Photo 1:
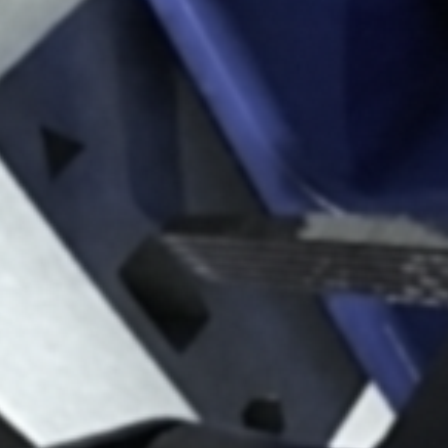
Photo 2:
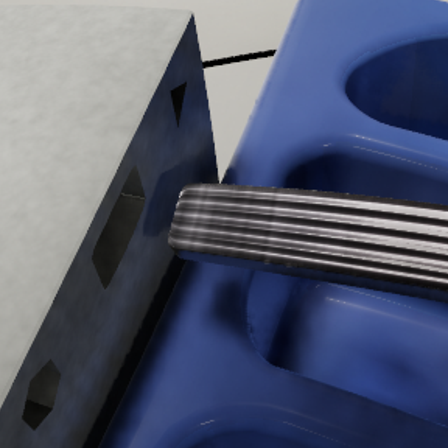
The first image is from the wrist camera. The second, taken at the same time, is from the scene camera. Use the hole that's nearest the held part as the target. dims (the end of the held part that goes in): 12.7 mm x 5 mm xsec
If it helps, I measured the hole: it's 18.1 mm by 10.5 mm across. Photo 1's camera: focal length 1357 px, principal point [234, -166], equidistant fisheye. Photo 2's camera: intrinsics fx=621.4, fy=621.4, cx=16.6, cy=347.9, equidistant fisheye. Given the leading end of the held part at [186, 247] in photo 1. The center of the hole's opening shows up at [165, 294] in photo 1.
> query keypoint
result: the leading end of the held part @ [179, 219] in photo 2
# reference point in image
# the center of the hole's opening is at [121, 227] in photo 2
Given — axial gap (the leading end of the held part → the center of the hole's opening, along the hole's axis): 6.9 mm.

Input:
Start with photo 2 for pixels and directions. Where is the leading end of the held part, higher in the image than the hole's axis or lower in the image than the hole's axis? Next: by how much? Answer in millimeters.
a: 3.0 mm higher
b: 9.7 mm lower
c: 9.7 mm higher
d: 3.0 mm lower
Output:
a
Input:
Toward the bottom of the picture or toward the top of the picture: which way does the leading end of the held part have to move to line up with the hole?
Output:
Down
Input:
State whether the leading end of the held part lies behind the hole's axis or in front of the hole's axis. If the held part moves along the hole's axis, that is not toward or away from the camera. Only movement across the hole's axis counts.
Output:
Behind
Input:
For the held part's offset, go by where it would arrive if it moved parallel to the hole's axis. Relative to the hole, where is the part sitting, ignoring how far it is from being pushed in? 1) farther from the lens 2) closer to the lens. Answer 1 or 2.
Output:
1
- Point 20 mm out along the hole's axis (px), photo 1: [256, 287]
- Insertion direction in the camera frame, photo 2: [-0.84, -0.27, 0.47]
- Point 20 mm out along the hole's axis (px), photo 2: [248, 256]
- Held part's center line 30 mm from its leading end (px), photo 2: [368, 242]
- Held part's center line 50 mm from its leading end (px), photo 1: [413, 261]
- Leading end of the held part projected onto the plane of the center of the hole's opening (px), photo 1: [157, 250]
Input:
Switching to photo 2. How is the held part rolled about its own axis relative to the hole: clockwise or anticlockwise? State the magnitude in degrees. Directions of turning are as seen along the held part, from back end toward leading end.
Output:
Anticlockwise, 10°
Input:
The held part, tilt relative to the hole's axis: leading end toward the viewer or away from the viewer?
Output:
Away
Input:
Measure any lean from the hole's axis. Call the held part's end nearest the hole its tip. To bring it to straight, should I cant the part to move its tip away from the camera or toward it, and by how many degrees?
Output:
Tip toward the camera, 9°
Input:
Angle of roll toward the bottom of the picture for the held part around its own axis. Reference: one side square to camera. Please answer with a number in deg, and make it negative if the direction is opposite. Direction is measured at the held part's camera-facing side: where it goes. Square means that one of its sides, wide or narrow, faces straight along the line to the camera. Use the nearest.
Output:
-26
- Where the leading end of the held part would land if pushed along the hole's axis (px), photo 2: [138, 211]
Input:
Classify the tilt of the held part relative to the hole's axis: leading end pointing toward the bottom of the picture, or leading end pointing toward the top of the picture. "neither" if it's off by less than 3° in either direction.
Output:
Down
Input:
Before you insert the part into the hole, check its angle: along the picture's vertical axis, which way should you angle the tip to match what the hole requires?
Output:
Up
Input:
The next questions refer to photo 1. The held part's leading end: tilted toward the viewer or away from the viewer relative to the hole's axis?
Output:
Away
